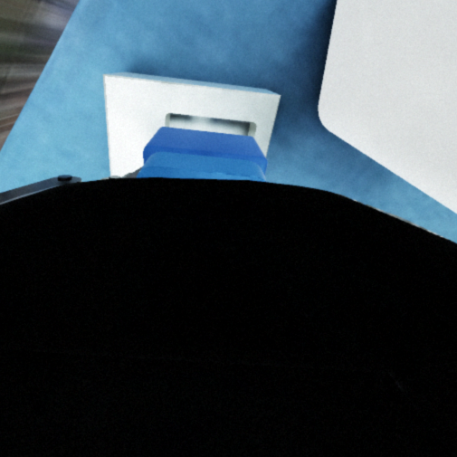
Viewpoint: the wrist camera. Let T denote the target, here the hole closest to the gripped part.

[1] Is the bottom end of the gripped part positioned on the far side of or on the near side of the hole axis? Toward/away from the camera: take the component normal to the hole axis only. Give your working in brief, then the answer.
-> Leading end at [202, 174], hole at [207, 159]
Gap along the axis ≈ 15.0 mm
Pushed straight in, it lands at [203, 165]
Its miss has a component of 5.6 px to the far side
Scale that way ≈ 1.16 px/mm
Offset = 5.6 / 1.16 = 4.8 mm
Final answer: Far side
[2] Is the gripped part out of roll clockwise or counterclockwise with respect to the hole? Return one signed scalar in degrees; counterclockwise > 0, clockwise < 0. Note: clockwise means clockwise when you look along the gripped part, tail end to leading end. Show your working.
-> Across its leading end, its midline runs from [157, 169] to [247, 178]
Matched to the hole, that would run from [157, 169] to [247, 178]
So it's rolled about 0°
Final answer: 0
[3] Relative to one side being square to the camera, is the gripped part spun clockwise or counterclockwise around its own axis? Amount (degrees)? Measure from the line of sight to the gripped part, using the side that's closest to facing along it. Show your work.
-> Across its leading end, its midline runs from [157, 169] to [247, 178]
Square to the camera, that would run from [157, 171] to [247, 177]
So it's rolled about 2° clockwise
Final answer: 2° clockwise
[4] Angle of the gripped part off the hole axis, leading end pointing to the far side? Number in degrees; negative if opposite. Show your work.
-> If it were straight, the gripped part would be seen about 28° from end-on
It's seen about 28° from end-on
Its tail end leans 28 - 28 = 0°
Final answer: 0
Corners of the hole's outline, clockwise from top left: [165, 112], [257, 122], [241, 199], [162, 192]
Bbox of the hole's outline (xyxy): [162, 112, 257, 199]
